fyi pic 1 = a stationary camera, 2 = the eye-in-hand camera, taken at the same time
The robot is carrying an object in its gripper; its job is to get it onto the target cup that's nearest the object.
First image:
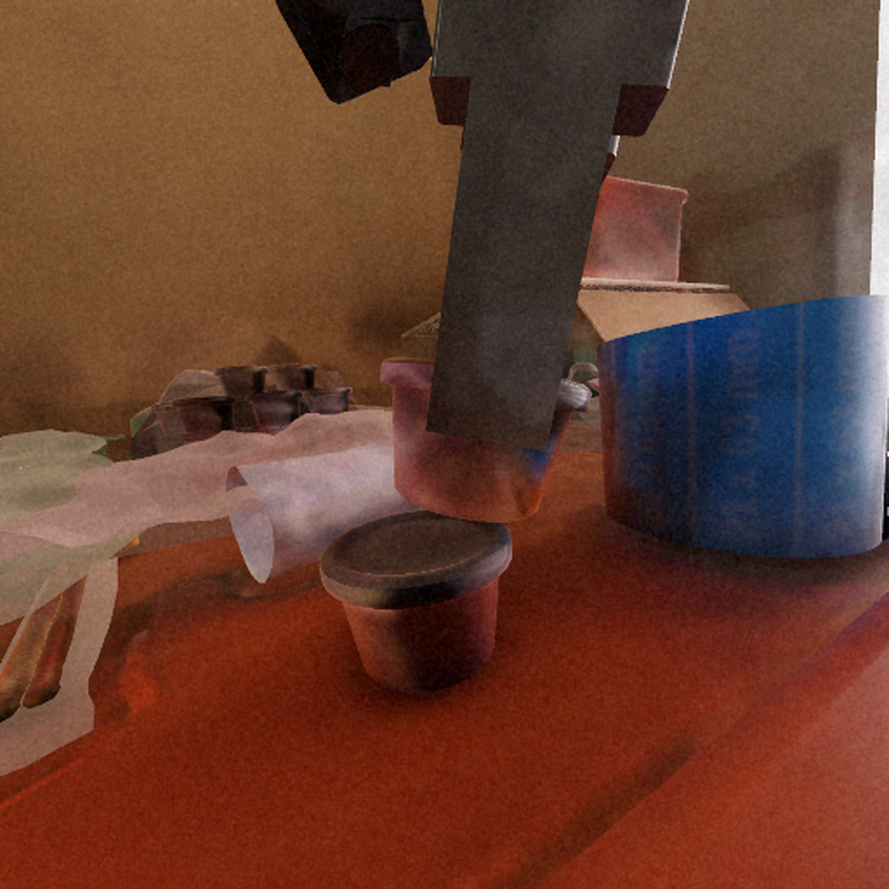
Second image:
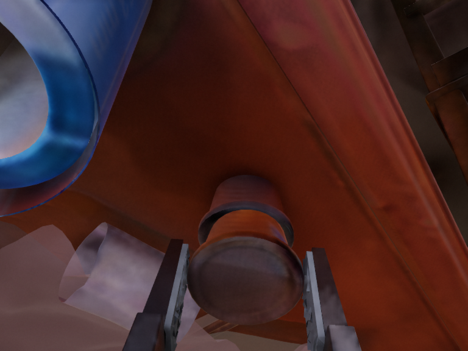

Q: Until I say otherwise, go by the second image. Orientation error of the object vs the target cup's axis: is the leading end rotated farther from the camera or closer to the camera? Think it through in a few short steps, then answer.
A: If it were straight, the object would be seen about 52° from end-on
It's seen about 38° from end-on
Its back end leans 52 - 38 = 14° closer to the camera, so its leading end points farther from the camera
=> farther
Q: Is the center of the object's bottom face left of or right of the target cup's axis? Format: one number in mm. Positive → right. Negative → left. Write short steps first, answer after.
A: Leading end at [247, 239], target cup at [245, 241]
Gap along the axis ≈ 8.1 mm
Pushed straight on, it lands at [247, 223]
Its miss has a component of 1.4 px right
Scale that way ≈ 2.4 px/mm
Offset = 1.4 / 2.4 = 0.6 mm
=> 0.6
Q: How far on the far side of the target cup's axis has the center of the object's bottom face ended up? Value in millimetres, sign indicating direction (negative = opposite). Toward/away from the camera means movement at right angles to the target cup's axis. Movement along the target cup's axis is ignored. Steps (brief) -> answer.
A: The second image: leading end at [247, 239], target cup at [245, 241]
The first image: leading end at [465, 497], target cup at [416, 535]
Let g be the gap along the axis, d the offset away from the second image's camera, and s the offset to the right in the second image
s ≈ 0.6 mm
In the second image it looks -0.6 mm out along the axis: 0.79 g + 0.61 d = -0.6
In the first image it looks 11.1 mm across the axis (right is positive): -0.97 d - 0.23 s = 11.1
Solving: g = 8.2 mm, d = -11.6 mm
=> -11.6
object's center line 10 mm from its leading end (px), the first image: [472, 450]
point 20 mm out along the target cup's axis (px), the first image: [405, 446]
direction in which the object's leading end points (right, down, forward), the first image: [-0.15, 0.98, 0.14]
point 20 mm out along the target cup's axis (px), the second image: [244, 281]
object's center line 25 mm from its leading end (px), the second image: [245, 283]
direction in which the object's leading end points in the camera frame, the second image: [0.05, -0.50, 0.86]
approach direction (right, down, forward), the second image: [0.04, -0.70, 0.71]
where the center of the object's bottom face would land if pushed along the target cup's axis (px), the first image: [468, 533]
